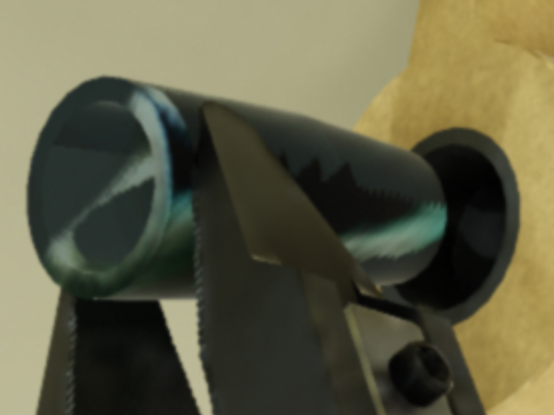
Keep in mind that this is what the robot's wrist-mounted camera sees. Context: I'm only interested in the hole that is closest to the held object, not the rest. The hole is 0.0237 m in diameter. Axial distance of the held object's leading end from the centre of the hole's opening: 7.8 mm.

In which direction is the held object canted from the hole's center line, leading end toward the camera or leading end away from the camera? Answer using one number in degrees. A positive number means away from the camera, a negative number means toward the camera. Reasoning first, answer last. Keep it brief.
If it were straight, the held object would be seen about 48° from end-on
It's seen about 37° from end-on
Its back end leans 48 - 37 = 11° toward the camera, so its leading end points away from the camera
So: 11

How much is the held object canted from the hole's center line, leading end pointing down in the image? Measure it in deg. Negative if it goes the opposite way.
-6

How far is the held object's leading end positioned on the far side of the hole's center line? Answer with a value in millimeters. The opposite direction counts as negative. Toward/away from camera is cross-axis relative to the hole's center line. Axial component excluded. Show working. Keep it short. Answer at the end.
Leading end at [389, 215], hole at [442, 226]
Gap along the axis ≈ 7.8 mm
Pushed straight in, it lands at [429, 226]
Its miss has a component of 12.1 px away from the camera
Scale that way ≈ 4.96 px/mm
Offset = 12.1 / 4.96 = 2.4 mm
So: 2.4
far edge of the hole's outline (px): [387, 211]
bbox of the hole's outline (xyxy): [383, 143, 506, 312]
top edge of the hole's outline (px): [464, 144]
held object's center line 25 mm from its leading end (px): [267, 203]
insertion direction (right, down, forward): [0.74, 0.25, 0.62]
